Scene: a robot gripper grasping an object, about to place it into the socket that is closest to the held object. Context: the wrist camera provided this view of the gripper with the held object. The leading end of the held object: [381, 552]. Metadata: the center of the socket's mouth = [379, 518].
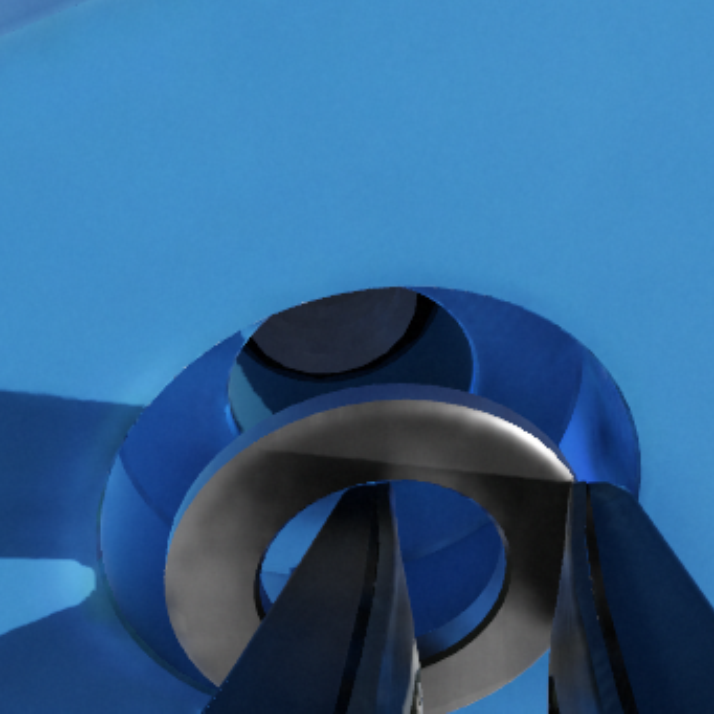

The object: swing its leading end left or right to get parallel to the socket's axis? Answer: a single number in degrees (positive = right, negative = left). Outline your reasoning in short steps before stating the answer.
Leading end at [381, 552]
10 mm back along its center line: [394, 666]
If it were straight, that would be at [403, 666]
The difference has a component of 8.8 px left
At about 15.66 px/mm, that's 8.8 / 15.66 = 0.6 mm
Its back end leans asin(0.6 / 10) = 3° that way, so its leading end points right
Final answer: -3

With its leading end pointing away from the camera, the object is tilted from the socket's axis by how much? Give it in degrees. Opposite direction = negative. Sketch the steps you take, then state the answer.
If it were straight, the object would be seen about 45° from end-on
It's seen about 44° from end-on
Its back end leans 45 - 44 = 1° closer to the camera, so its leading end points farther from the camera
Final answer: 1

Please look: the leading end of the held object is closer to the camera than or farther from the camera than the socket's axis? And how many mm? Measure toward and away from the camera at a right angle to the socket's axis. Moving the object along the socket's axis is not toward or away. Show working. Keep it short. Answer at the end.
Leading end at [381, 552], socket at [379, 518]
Gap along the axis ≈ 3.7 mm
Pushed straight in, it lands at [374, 514]
Its miss has a component of 4.8 px closer to the camera
Scale that way ≈ 10.32 px/mm
Offset = 4.8 / 10.32 = 0.5 mm
Final answer: 0.5 mm closer

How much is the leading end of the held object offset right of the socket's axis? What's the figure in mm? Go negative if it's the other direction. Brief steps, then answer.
Leading end at [381, 552], socket at [379, 518]
Gap along the axis ≈ 3.7 mm
Pushed straight in, it lands at [374, 514]
Its miss has a component of 4.9 px left
Scale that way ≈ 13.65 px/mm
Offset = 4.9 / 13.65 = 0.4 mm
Final answer: -0.4
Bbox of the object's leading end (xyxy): [166, 379, 585, 705]
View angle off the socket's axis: 44°
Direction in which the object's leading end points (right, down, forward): [-0.15, -0.39, 0.91]
